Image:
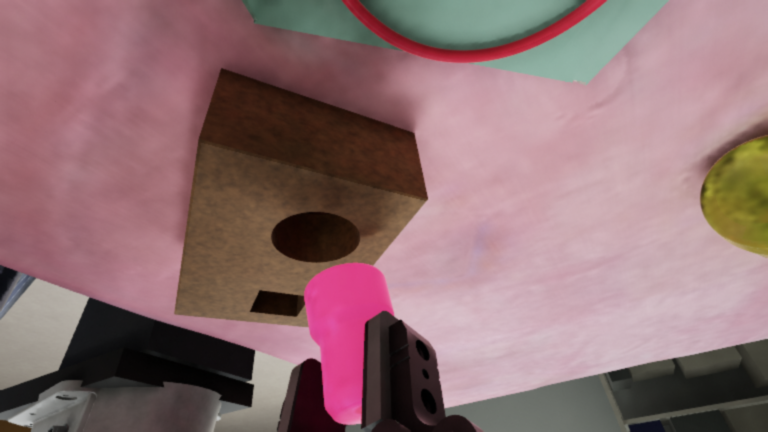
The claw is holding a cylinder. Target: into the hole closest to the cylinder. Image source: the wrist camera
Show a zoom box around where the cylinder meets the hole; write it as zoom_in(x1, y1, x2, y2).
zoom_in(230, 140, 470, 380)
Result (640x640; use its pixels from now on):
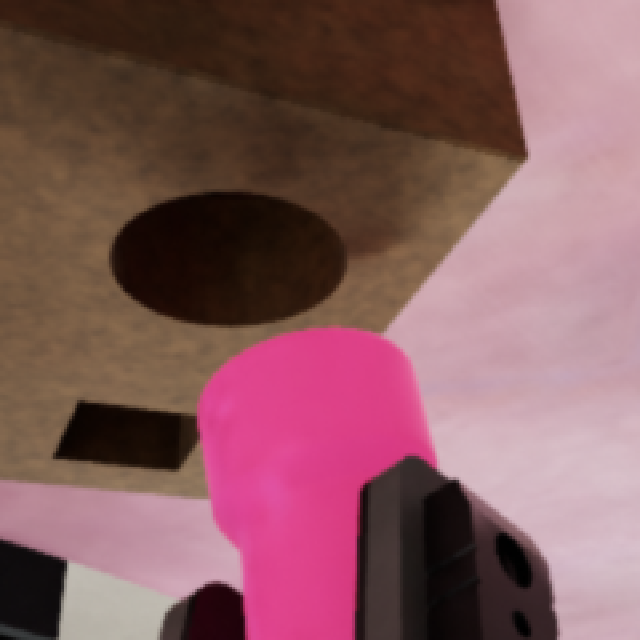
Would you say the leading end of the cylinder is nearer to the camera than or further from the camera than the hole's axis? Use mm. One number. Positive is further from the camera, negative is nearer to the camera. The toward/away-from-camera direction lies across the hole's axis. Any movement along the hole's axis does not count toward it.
-2.4
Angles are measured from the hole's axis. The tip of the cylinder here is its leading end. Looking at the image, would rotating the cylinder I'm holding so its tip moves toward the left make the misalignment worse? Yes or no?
Yes
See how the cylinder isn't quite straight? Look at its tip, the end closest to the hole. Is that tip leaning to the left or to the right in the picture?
Left
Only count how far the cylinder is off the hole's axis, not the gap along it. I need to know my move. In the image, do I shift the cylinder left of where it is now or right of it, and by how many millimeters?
Left of it, 11.9 mm
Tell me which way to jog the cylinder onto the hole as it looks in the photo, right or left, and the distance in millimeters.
Left, 11.9 millimeters
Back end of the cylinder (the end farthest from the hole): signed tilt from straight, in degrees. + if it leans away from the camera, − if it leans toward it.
-5°
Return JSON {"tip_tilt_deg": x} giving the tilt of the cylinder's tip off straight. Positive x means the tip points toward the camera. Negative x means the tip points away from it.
{"tip_tilt_deg": -5}
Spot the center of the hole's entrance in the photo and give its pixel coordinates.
[230, 265]
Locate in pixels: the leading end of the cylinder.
[306, 387]
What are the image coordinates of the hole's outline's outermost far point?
[233, 327]
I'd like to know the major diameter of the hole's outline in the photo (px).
238
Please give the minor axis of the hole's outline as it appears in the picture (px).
135
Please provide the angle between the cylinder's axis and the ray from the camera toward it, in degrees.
58
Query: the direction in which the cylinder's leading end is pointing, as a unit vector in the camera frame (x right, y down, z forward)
[-0.24, -0.72, 0.65]
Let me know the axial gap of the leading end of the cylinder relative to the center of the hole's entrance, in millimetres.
24.4
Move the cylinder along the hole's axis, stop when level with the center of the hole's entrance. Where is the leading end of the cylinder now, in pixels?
[302, 256]
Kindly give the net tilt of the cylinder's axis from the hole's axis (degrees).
10
